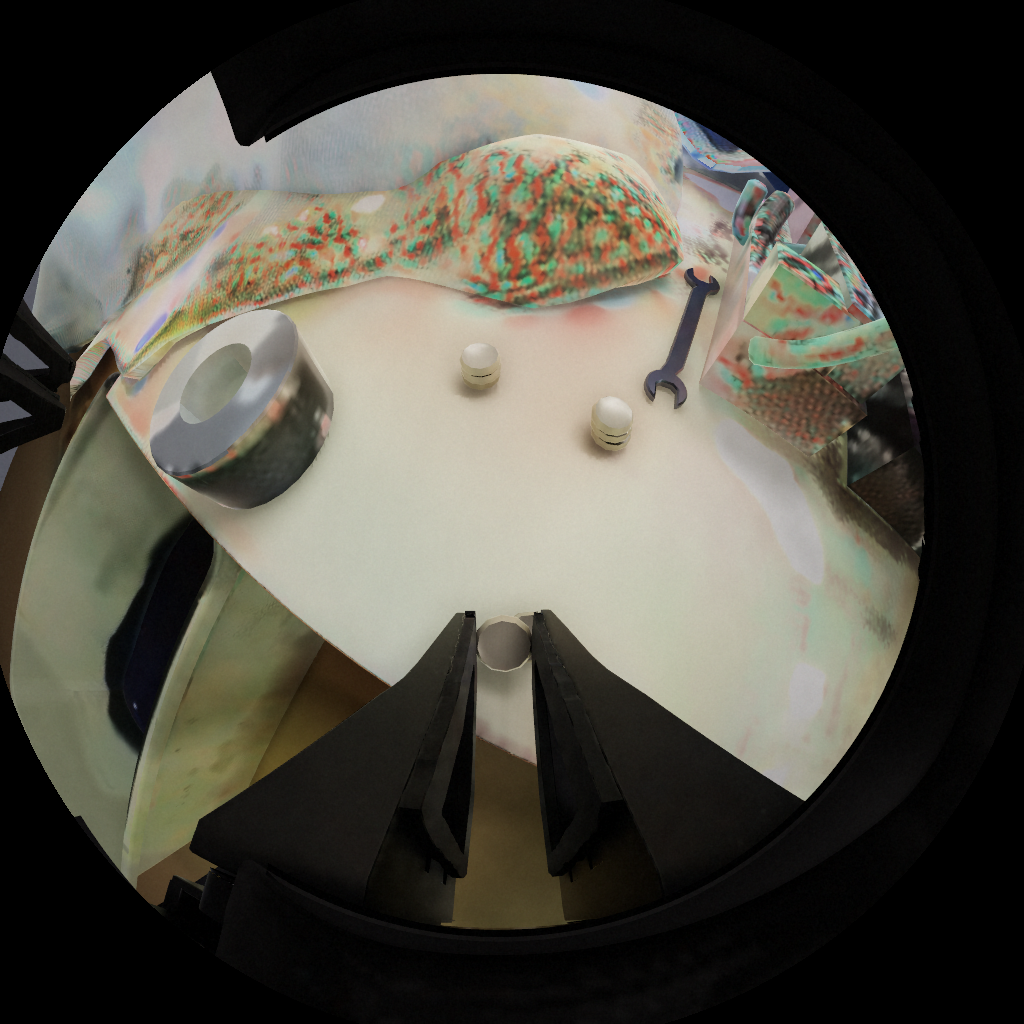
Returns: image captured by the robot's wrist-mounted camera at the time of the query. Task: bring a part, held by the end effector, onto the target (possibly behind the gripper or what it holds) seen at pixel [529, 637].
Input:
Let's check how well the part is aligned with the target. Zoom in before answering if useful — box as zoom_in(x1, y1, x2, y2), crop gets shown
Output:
zoom_in(410, 520, 600, 710)
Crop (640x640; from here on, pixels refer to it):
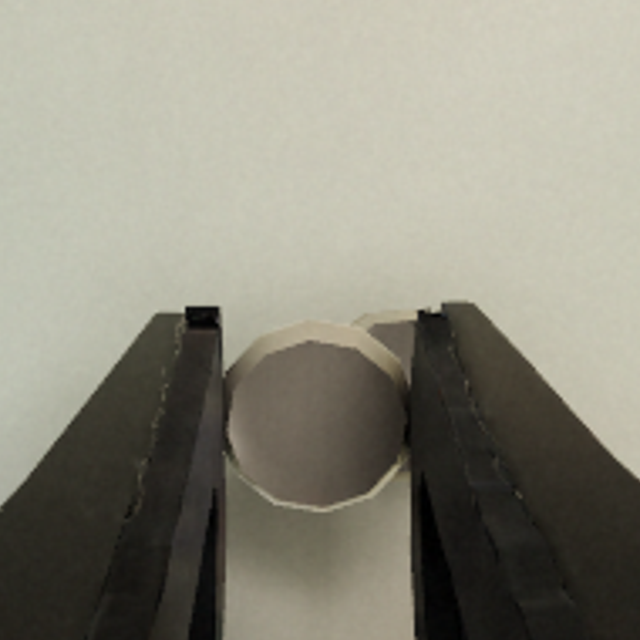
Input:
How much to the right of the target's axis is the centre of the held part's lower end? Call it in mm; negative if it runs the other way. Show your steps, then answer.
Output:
Leading end at (316, 409), target at (403, 396)
Gap along the axis ≈ 9.3 mm
Pushed straight on, it lands at (315, 405)
Its miss has a component of 87.6 px left
Scale that way ≈ 11.07 px/mm
Offset = 87.6 / 11.07 = 7.9 mm
Answer: -7.9
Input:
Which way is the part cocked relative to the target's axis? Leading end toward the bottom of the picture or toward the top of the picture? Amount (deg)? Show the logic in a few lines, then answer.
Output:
Leading end at (316, 409)
10 mm back along its center line: (317, 448)
If it were straight, that would be at (316, 414)
The difference has a component of 34.2 px toward the bottom of the picture
At about 13.02 px/mm, that's 34.2 / 13.02 = 2.6 mm
Its rear end leans asin(2.6 / 10) = 15° that way, so its leading end points toward the top of the picture
Answer: Up, 15°
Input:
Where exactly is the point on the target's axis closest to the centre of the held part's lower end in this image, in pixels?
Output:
(411, 399)
